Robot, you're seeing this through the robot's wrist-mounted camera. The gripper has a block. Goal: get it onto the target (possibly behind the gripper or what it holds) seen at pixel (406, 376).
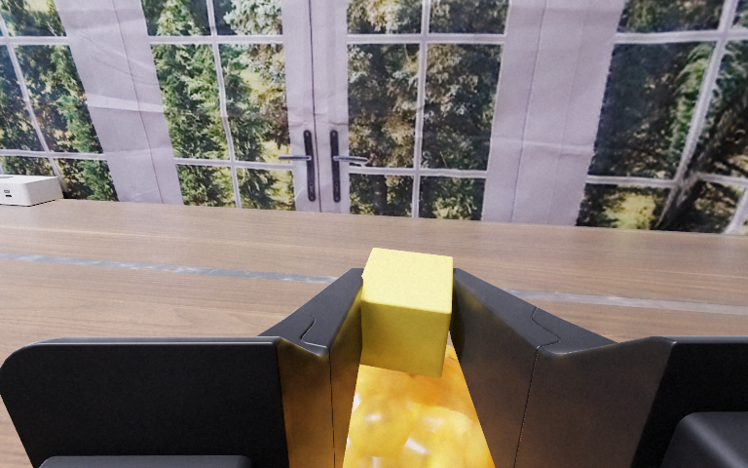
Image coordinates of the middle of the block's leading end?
(403, 339)
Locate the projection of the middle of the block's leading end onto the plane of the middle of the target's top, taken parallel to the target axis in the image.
(401, 369)
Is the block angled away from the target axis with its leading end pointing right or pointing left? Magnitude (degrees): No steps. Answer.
Left, 1°
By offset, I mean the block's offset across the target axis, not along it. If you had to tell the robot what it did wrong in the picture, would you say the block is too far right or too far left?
I'd say it's too far left.
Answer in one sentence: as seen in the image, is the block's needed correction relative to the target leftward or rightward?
Its needed correction is rightward.
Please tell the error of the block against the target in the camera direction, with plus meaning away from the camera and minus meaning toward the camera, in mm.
+2.9 mm
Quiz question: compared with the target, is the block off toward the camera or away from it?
Away from it
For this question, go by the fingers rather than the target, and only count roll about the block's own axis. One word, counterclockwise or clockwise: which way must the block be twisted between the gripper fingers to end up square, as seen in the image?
counterclockwise
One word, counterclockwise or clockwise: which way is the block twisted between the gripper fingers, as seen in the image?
clockwise
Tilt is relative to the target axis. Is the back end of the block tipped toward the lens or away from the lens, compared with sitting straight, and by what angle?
Toward the lens, 11°
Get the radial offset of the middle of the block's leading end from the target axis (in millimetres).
3.4 mm
